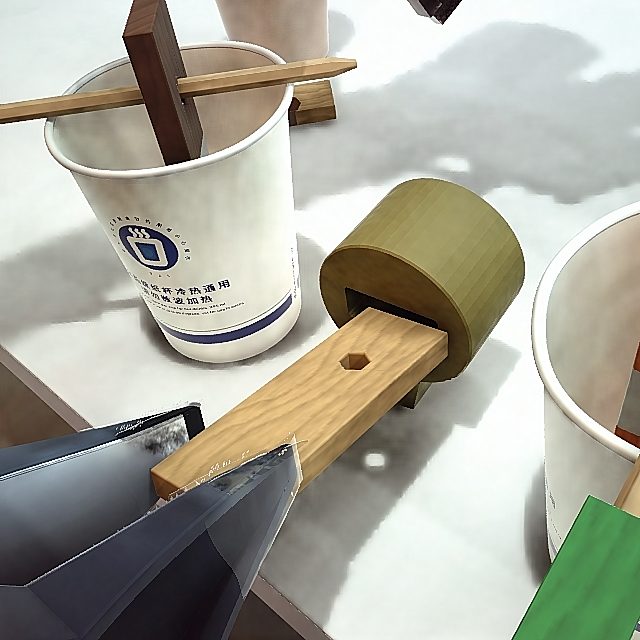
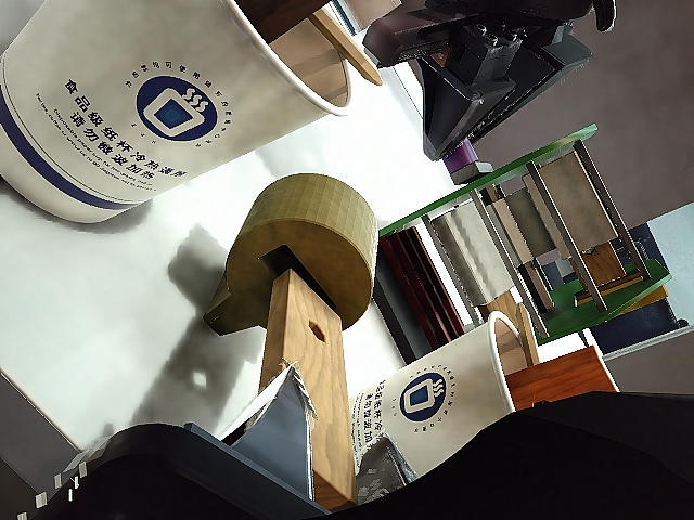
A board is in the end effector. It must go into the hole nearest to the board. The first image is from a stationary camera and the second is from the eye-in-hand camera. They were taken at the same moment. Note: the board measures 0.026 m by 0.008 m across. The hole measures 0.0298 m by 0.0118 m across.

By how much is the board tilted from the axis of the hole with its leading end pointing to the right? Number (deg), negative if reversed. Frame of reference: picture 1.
9
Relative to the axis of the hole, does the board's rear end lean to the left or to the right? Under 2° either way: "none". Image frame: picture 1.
Left
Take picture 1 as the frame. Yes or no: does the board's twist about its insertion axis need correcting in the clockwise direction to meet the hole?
Yes
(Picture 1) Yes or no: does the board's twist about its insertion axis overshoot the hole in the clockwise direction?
No
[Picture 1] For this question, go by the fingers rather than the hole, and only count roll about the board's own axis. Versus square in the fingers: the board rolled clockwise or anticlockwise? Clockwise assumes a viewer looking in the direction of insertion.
Clockwise
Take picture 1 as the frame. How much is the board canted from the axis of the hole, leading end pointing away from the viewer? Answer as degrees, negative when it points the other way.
10
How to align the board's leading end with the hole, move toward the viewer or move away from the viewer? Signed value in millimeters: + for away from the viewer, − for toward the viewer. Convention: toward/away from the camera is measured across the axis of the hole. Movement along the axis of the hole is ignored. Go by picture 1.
2.7
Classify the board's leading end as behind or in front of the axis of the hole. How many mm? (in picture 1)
In front, 2.7 mm
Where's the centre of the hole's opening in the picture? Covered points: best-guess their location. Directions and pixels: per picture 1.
(390, 318)
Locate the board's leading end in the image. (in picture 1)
(407, 330)
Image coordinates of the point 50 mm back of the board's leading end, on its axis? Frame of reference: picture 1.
(288, 429)
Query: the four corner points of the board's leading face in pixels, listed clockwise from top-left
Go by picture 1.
(368, 305), (448, 331), (448, 356), (369, 329)
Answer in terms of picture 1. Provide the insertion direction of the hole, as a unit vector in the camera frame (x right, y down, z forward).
[0.57, -0.64, 0.52]
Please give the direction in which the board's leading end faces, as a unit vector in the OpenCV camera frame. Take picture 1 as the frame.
[0.63, -0.45, 0.63]
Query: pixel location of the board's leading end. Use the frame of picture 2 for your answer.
(307, 300)
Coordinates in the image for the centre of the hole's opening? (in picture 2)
(298, 284)
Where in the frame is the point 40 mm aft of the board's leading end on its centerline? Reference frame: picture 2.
(306, 370)
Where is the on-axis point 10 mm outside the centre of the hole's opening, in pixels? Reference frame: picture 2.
(292, 302)
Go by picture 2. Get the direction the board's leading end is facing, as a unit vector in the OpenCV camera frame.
[-0.06, -0.41, 0.91]
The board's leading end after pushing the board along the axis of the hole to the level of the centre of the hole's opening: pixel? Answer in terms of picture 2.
(308, 297)
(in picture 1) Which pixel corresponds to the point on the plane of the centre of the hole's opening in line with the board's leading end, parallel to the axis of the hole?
(410, 326)
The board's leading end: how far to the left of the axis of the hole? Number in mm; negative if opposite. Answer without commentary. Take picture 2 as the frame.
-4.4
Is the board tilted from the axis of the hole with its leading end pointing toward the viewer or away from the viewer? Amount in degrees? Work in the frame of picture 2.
Away, 12°
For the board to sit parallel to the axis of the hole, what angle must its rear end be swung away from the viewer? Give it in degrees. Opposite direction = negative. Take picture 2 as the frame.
12
